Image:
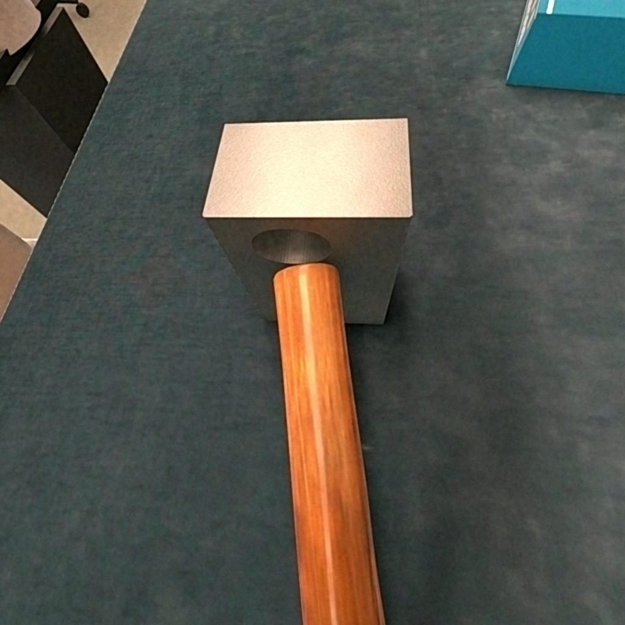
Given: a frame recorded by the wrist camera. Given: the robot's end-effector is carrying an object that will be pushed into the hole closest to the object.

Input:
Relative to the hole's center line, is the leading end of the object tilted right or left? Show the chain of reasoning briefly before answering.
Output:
Leading end at (305, 273)
50 mm back along its center line: (319, 387)
If it were straight, that would be at (295, 387)
The difference has a component of 25.2 px right
At about 2.58 px/mm, that's 25.2 / 2.58 = 9.8 mm
Its rear end leans asin(9.8 / 50) = 11° that way, so its leading end points left
Answer: Left
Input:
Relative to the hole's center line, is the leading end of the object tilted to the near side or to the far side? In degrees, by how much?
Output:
Near side, 3°
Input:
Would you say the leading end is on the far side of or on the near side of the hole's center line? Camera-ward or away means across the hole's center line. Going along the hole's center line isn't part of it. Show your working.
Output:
Leading end at (305, 273), hole at (291, 247)
Gap along the axis ≈ 6.6 mm
Pushed straight in, it lands at (306, 260)
Its miss has a component of 10.6 px to the far side
Scale that way ≈ 1.26 px/mm
Offset = 10.6 / 1.26 = 8.4 mm
Answer: Far side
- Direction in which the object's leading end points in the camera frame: [-0.12, -0.94, 0.33]
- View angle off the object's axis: 64°
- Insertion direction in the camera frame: [0.07, -0.92, 0.39]
